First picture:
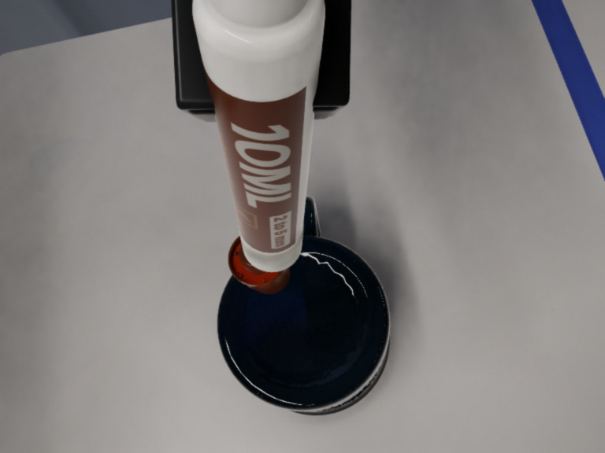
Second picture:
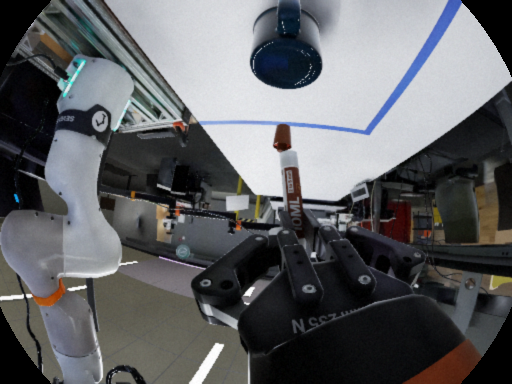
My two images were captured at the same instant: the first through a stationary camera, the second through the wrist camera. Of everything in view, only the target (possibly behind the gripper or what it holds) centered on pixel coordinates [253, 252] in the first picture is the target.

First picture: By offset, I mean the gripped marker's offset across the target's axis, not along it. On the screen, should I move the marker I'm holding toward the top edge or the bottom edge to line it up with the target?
bottom
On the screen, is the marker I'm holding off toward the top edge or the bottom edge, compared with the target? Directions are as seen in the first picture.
top
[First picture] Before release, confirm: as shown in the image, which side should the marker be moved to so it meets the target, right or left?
Left
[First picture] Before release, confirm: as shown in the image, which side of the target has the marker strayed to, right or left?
Right
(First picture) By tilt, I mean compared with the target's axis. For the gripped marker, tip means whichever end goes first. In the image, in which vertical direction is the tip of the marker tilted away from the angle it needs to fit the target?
Down
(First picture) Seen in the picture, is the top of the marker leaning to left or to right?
right
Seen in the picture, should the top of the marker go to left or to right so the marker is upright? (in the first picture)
left
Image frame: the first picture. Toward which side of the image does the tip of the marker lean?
Left
